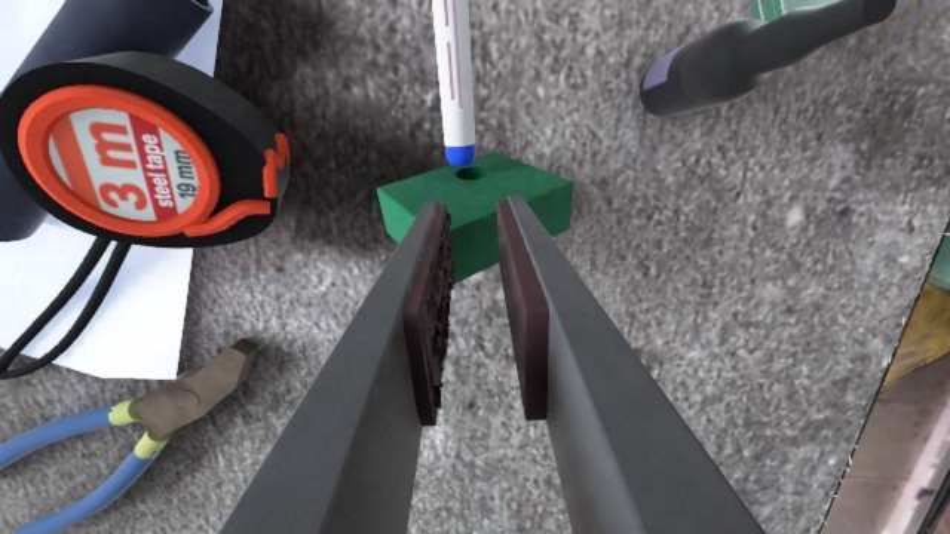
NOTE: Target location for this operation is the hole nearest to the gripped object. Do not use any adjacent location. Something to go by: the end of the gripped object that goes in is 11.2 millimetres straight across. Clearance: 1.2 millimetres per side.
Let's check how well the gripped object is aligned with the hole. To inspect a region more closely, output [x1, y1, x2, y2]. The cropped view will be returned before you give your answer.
[370, 30, 540, 200]
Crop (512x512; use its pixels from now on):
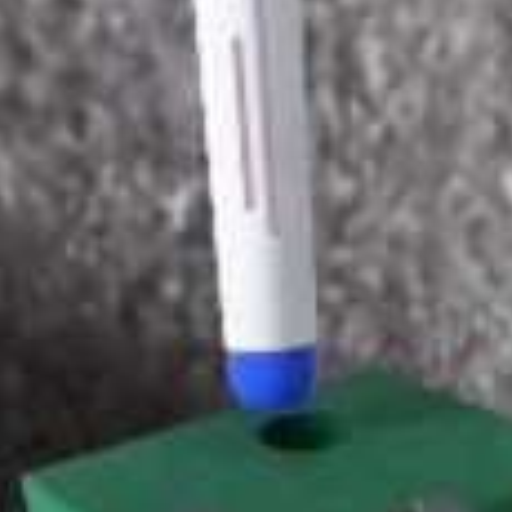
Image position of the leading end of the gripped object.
[276, 414]
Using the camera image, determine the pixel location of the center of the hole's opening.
[308, 430]
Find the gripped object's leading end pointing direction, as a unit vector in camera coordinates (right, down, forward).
[0.05, 0.89, 0.46]
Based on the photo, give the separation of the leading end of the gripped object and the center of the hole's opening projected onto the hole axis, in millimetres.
2.9 mm
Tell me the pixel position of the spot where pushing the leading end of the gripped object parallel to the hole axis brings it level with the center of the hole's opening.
[278, 435]
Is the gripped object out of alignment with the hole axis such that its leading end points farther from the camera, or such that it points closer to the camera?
closer
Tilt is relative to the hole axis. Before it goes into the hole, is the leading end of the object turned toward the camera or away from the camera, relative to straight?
toward
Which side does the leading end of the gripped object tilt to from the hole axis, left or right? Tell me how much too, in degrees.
left, 1 degree
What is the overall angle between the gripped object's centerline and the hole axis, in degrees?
9 degrees
